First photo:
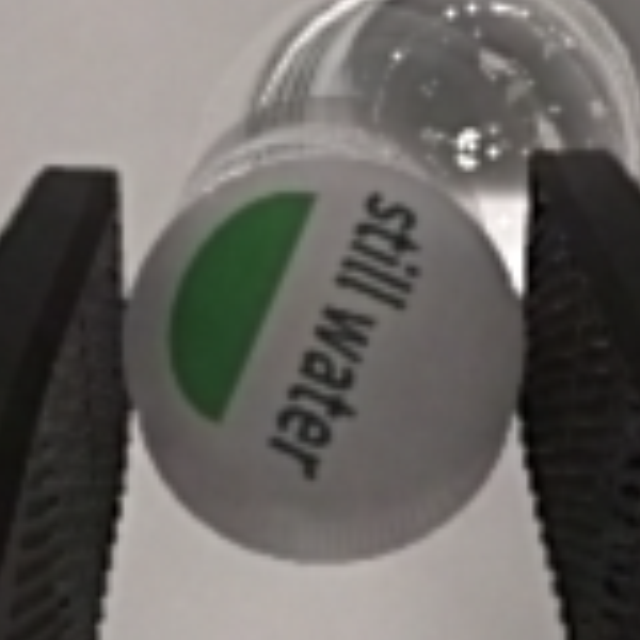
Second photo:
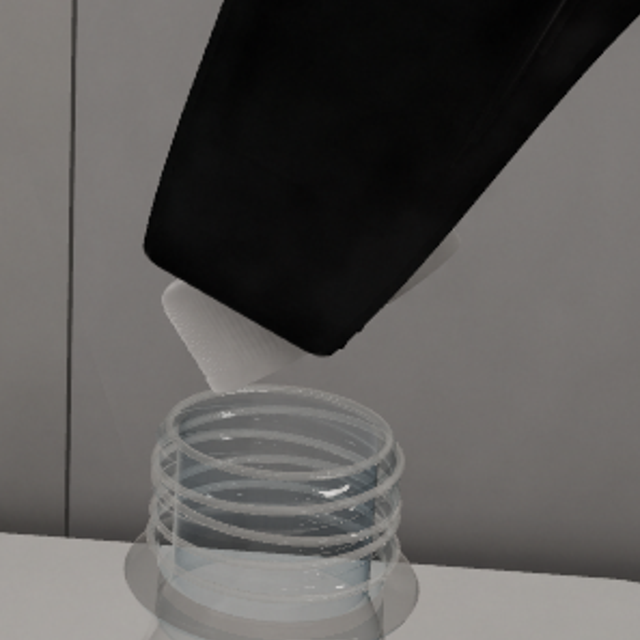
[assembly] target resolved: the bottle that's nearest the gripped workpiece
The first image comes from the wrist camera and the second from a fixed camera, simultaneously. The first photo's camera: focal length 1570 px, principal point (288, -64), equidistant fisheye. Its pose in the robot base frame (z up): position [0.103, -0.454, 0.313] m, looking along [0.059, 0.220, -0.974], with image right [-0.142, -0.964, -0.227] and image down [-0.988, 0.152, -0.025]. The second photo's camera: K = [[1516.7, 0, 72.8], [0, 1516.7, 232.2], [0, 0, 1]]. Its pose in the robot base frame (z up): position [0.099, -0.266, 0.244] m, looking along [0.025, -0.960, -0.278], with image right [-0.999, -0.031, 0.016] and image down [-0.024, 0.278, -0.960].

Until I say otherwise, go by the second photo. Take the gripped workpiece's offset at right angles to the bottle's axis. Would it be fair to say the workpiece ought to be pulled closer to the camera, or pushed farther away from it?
pulled

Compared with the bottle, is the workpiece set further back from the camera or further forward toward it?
Further back

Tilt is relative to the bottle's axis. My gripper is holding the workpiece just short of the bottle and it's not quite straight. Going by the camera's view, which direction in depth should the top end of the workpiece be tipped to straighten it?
Toward the camera

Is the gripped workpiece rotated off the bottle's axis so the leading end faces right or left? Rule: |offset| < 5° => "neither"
Right

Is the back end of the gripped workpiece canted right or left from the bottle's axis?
Left

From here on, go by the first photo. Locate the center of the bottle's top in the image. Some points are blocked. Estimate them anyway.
(286, 291)

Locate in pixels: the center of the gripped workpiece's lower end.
(325, 382)

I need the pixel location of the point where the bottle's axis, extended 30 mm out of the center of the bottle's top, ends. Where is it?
(190, 371)

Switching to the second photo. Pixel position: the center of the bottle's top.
(278, 426)

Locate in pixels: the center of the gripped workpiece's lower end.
(335, 315)

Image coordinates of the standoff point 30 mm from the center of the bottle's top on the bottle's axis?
(294, 155)

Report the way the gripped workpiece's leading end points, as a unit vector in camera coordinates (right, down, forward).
[0.53, 0.85, -0.02]

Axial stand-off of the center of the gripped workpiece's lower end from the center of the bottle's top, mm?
11.1 mm

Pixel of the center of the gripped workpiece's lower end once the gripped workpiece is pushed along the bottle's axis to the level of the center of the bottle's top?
(329, 409)

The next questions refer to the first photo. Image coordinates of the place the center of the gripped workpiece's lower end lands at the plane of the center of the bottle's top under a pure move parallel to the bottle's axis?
(350, 351)

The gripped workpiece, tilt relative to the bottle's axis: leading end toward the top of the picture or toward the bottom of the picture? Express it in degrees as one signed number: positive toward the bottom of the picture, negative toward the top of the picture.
36

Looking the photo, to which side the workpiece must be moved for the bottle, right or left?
Left

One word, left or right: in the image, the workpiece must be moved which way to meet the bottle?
left
